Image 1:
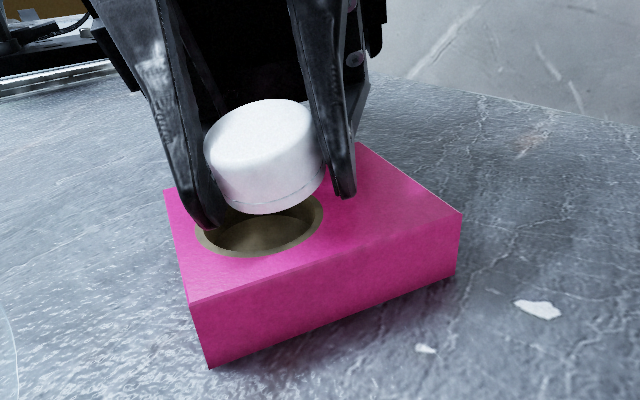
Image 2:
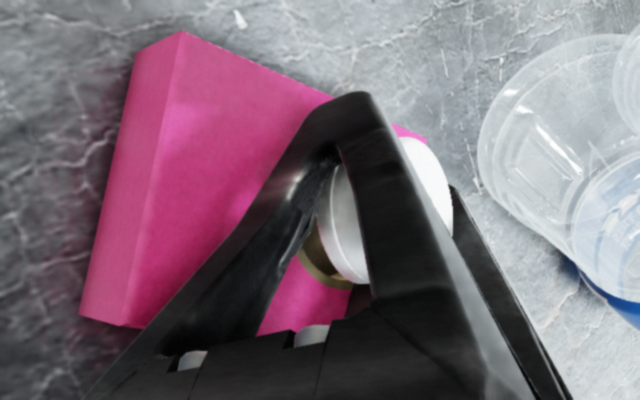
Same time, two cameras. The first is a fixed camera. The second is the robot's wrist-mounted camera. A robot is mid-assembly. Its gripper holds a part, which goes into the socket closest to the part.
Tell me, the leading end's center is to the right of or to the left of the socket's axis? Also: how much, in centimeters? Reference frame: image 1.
right, 0.6 cm

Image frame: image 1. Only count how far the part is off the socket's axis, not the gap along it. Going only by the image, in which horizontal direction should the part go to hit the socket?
Leftward

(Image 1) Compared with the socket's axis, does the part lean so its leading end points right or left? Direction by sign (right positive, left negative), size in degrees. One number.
9.8

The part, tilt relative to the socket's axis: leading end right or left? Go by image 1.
right

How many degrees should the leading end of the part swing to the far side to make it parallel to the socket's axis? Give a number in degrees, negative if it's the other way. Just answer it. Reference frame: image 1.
-11.1

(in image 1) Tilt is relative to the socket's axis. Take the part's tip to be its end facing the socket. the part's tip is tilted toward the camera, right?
no

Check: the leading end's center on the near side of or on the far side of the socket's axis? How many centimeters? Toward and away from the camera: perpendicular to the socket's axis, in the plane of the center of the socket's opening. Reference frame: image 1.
far side, 0.4 cm

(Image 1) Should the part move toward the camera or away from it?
toward
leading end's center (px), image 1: [273, 175]
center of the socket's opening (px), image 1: [259, 216]
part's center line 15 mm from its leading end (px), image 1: [257, 132]
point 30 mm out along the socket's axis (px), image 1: [242, 115]
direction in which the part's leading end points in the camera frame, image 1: [0.20, 0.70, 0.68]
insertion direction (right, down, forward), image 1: [0.07, 0.85, 0.52]
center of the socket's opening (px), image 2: [347, 212]
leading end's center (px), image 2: [356, 215]
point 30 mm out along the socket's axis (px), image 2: [446, 209]
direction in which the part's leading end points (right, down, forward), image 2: [-0.79, 0.13, 0.59]
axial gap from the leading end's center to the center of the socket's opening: 1.0 cm
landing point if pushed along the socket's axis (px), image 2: [326, 216]
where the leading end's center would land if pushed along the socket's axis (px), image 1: [278, 207]
